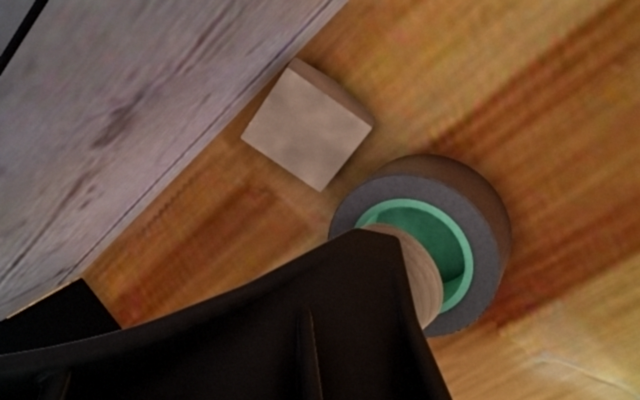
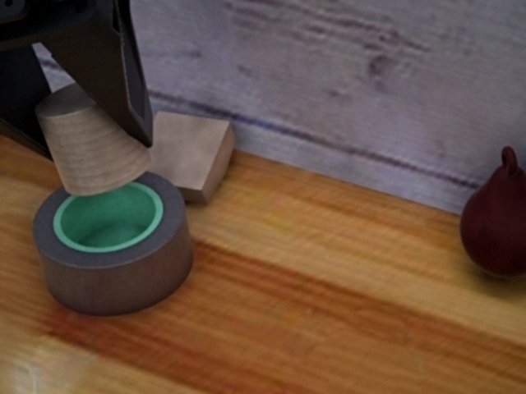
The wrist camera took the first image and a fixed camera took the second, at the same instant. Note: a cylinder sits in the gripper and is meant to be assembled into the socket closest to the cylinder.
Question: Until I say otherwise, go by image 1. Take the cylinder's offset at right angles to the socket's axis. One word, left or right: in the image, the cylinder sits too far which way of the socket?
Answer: right
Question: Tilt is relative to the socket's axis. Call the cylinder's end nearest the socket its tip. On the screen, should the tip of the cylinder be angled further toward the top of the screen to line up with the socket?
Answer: No
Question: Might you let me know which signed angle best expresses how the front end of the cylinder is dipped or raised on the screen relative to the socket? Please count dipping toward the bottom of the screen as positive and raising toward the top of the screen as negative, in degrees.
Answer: -7°
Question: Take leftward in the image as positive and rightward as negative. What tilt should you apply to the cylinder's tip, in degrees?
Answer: 17°
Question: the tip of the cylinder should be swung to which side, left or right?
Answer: left
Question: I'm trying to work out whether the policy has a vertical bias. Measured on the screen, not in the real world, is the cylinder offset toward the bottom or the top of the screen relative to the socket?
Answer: Top
